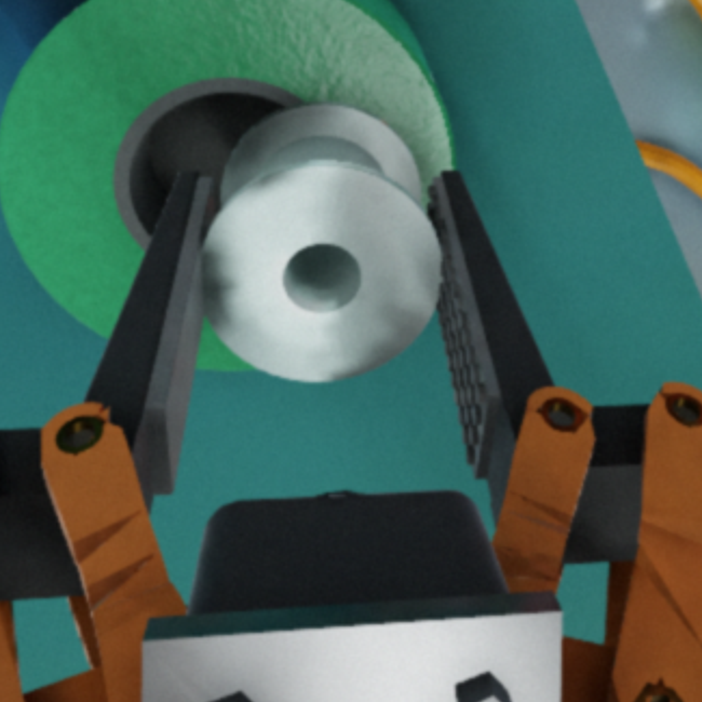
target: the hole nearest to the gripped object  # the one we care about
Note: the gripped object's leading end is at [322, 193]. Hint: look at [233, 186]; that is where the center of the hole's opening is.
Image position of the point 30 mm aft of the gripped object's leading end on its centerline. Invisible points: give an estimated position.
[322, 254]
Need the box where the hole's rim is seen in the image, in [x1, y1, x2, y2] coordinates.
[129, 92, 334, 273]
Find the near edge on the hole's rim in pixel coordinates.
[242, 92]
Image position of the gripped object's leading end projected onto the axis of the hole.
[232, 192]
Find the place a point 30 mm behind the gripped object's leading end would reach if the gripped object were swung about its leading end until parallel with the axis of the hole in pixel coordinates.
[322, 259]
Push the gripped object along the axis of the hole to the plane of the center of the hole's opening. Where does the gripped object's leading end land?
[322, 188]
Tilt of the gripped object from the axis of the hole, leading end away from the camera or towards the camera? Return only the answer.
Away
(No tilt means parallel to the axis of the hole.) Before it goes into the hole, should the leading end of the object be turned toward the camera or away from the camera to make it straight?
toward
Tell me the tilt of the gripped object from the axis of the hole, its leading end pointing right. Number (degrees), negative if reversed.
0
